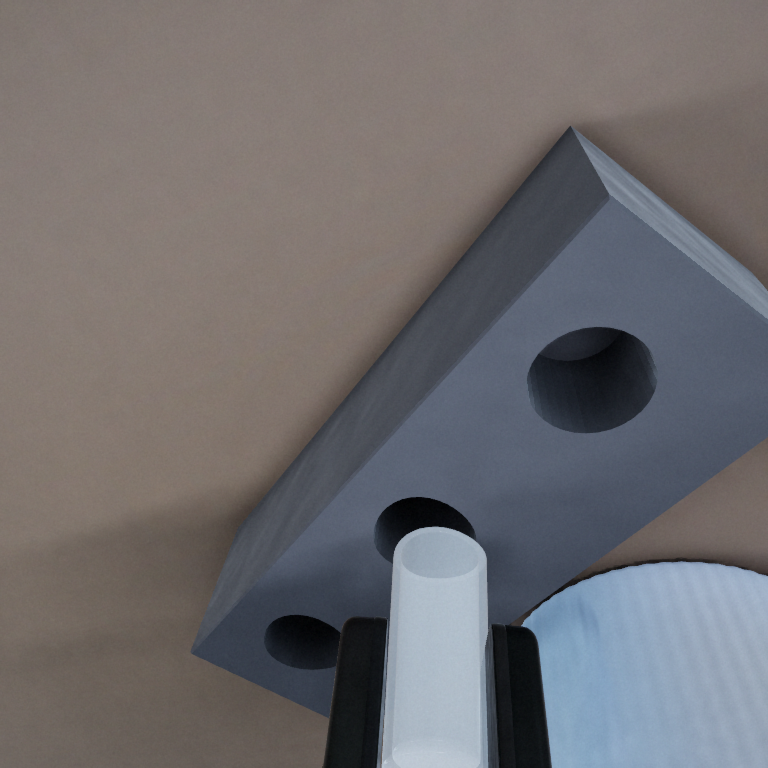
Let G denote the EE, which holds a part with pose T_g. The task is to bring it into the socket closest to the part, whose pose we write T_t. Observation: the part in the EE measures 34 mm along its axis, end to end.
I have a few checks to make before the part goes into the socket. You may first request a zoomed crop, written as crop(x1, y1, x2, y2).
crop(230, 398, 600, 768)
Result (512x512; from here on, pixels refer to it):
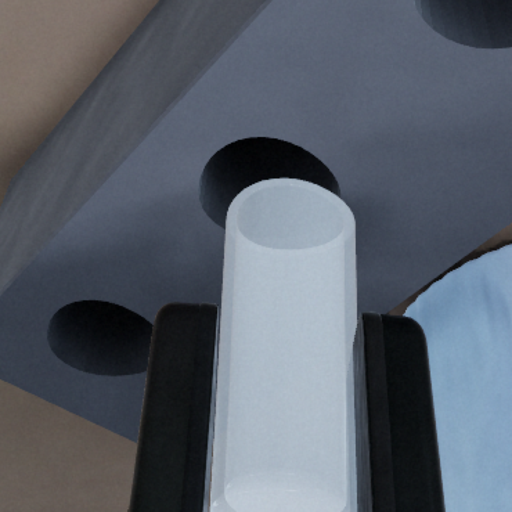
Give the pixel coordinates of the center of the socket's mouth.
(267, 191)
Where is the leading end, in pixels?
(289, 218)
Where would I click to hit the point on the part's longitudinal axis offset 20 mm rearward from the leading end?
(286, 376)
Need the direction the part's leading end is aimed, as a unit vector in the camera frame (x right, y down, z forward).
[0.08, -0.64, 0.76]
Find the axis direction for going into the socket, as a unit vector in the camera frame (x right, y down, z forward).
[0.10, -0.55, 0.83]
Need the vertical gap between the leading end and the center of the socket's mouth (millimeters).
2.0 mm
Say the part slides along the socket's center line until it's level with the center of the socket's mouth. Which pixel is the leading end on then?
(289, 206)
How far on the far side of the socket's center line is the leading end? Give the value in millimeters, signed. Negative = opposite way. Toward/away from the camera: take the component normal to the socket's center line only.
+2.4
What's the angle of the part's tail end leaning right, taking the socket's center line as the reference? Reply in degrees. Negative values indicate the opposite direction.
+1
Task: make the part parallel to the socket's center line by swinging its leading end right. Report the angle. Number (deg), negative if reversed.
+1
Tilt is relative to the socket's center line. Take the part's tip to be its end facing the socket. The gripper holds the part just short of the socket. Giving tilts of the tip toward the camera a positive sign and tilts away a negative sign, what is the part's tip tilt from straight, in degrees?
+7°
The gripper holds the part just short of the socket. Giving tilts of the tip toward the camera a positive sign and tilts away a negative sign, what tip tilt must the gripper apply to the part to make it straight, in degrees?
-7°
